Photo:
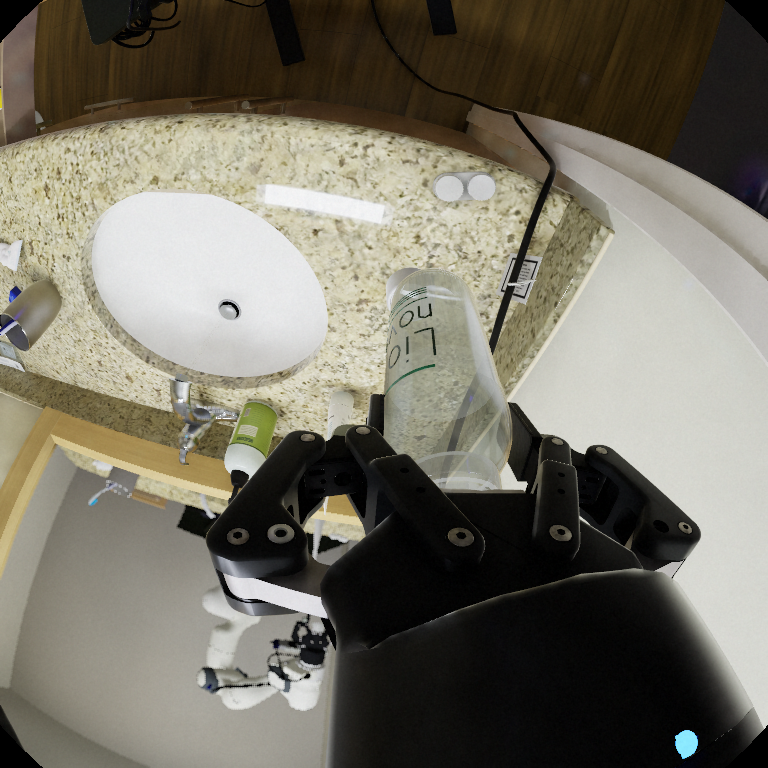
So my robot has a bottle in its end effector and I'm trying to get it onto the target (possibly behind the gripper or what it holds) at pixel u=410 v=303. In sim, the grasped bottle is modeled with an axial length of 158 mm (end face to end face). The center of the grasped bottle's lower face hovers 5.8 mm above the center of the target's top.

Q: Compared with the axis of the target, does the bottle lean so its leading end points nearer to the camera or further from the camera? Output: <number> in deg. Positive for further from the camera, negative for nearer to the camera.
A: +2
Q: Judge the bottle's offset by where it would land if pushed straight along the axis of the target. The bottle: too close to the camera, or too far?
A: Too close
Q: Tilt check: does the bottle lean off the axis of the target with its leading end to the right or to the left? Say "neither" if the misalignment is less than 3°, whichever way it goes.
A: neither
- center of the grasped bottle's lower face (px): (432, 303)
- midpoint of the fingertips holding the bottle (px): (441, 412)
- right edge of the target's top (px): (434, 302)
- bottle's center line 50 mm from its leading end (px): (438, 349)
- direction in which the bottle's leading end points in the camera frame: [0.04, -0.71, 0.71]
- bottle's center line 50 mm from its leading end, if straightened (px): (437, 351)
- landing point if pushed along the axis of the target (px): (432, 298)
